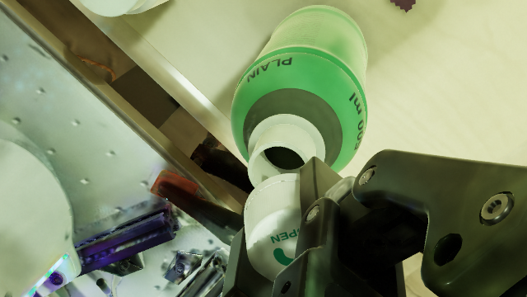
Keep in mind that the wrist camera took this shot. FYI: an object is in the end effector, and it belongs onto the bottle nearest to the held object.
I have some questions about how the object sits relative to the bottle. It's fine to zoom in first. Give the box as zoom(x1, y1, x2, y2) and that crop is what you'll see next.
zoom(210, 97, 410, 297)
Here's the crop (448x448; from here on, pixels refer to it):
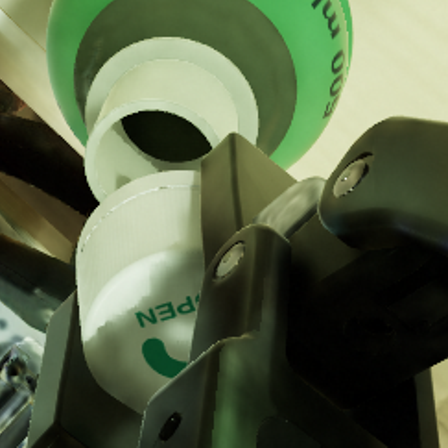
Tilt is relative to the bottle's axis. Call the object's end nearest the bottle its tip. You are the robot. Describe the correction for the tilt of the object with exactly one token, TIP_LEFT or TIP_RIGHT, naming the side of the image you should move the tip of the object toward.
TIP_RIGHT
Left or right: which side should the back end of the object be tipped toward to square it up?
Left
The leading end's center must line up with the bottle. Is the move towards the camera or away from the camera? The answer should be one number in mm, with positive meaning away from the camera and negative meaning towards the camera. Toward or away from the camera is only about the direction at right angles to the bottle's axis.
0
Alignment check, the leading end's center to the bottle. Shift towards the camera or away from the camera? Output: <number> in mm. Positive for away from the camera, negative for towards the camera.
0
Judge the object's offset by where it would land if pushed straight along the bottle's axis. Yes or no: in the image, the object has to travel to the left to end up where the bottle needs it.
Yes
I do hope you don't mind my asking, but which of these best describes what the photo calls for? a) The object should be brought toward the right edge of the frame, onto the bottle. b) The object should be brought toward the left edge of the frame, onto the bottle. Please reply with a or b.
b
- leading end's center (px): [177, 257]
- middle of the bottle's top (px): [155, 167]
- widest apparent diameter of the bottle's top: 147 px
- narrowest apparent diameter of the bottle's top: 131 px
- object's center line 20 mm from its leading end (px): [189, 338]
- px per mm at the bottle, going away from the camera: 5.2
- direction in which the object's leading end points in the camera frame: [-0.05, -0.45, 0.89]
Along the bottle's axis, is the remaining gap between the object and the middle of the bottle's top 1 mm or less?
no
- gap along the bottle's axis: 27 mm
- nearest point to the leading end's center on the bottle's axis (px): [130, 242]
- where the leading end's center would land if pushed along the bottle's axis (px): [196, 180]
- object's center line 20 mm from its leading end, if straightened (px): [159, 329]
